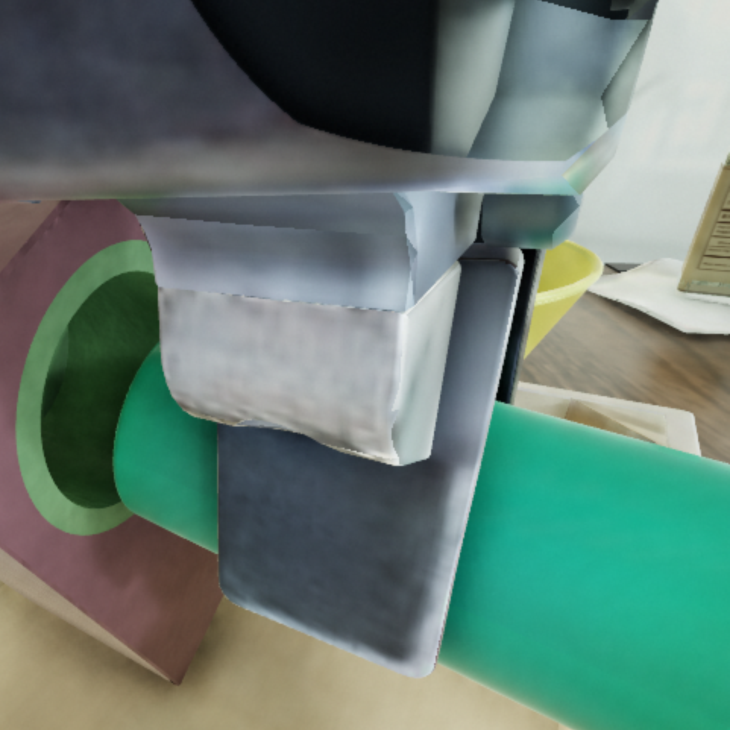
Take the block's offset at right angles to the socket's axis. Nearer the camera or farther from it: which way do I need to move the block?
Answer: Nearer the camera.
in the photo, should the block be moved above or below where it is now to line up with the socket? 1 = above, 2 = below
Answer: 1
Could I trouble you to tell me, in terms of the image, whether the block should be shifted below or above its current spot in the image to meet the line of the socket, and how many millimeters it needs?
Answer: Above, 1.7 mm
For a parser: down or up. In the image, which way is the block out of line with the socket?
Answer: down
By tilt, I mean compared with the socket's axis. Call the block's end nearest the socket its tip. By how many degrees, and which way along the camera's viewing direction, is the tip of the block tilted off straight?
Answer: 3° toward the camera
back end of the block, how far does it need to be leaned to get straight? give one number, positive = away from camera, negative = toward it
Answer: -3°
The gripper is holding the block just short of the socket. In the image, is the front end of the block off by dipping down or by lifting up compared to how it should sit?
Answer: up
